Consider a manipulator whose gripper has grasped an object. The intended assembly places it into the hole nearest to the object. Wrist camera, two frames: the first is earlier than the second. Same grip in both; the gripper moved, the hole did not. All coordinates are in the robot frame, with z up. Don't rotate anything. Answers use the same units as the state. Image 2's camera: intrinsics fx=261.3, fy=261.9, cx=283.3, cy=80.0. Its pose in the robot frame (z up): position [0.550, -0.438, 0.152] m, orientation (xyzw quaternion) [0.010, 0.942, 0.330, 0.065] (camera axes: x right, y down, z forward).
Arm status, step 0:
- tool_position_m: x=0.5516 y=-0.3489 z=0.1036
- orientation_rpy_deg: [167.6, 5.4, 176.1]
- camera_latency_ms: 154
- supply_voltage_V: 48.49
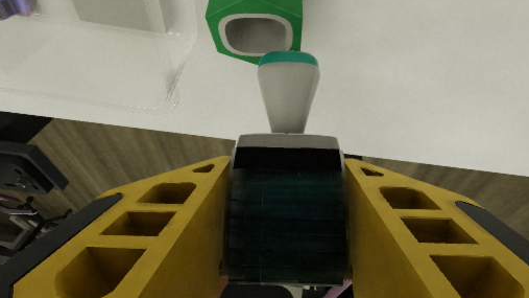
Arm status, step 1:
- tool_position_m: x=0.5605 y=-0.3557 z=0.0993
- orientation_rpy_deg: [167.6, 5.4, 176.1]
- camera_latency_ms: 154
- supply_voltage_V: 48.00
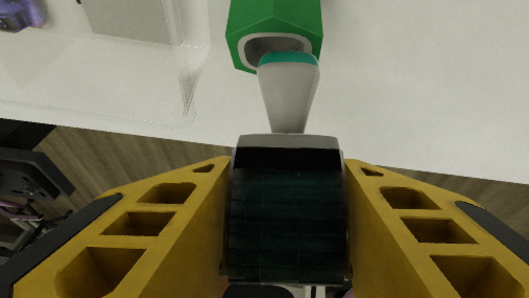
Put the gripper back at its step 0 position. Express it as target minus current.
x=-0.0089 y=0.0068 z=0.0043
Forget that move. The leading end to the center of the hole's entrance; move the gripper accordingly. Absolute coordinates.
x=0.5675 y=-0.3562 z=0.0945
